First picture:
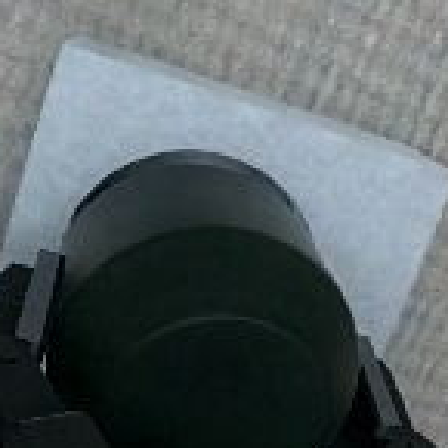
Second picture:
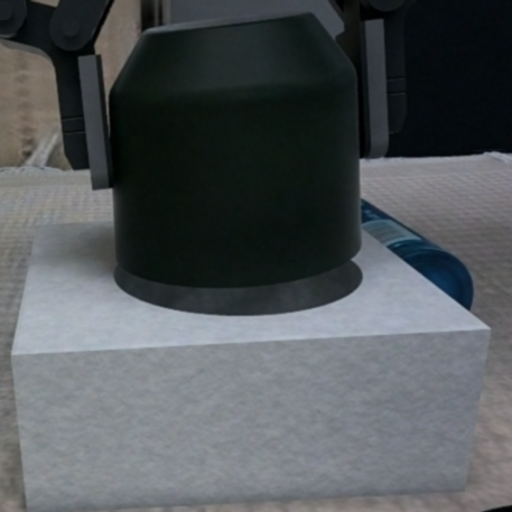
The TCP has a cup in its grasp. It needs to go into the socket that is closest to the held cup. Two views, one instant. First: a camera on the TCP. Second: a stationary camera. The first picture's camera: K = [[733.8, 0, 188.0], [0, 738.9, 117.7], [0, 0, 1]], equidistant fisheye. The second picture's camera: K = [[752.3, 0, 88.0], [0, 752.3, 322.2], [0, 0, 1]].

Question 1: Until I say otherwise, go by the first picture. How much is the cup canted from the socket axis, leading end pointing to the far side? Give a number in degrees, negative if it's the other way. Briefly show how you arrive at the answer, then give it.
If it were straight, the cup would be seen about 22° from end-on
It's seen about 23° from end-on
Its rear end leans 23 - 22 = 1° to the far side, so its leading end points to the near side
Answer: -1
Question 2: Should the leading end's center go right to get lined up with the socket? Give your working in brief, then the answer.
Leading end at (186, 295), socket at (187, 280)
Gap along the axis ≈ 8.1 mm
Pushed straight in, it lands at (185, 285)
Its miss has a component of 2.5 px left
Scale that way ≈ 3.42 px/mm
Offset = 2.5 / 3.42 = 0.7 mm
Answer: yes
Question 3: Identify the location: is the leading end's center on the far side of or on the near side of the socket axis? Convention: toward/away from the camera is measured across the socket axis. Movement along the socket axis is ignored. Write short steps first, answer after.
The first picture: leading end at (186, 295), socket at (187, 280)
The second picture: leading end at (234, 244), socket at (234, 270)
Let g be the gap along the axis, d the offset away from the first picture's camera, and s the offset to the right in the first picture
s ≈ -0.7 mm
In the first picture it looks 4.1 mm out along the axis: 0.36 g + 0.93 d = 4.1
In the second picture it looks 8.1 mm out along the axis: 0.95 g + 0.27 d - 0.18 s = 8.1
Solving: g = 8.0 mm, d = 1.3 mm
Answer: far side
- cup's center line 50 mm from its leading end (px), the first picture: (207, 380)
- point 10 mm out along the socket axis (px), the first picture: (188, 293)
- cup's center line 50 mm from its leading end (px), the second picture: (228, 81)
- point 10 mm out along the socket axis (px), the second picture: (234, 240)
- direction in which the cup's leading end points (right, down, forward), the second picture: [0.11, 0.91, 0.39]
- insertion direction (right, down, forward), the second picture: [0.06, 0.92, 0.38]
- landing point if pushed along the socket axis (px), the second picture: (234, 268)
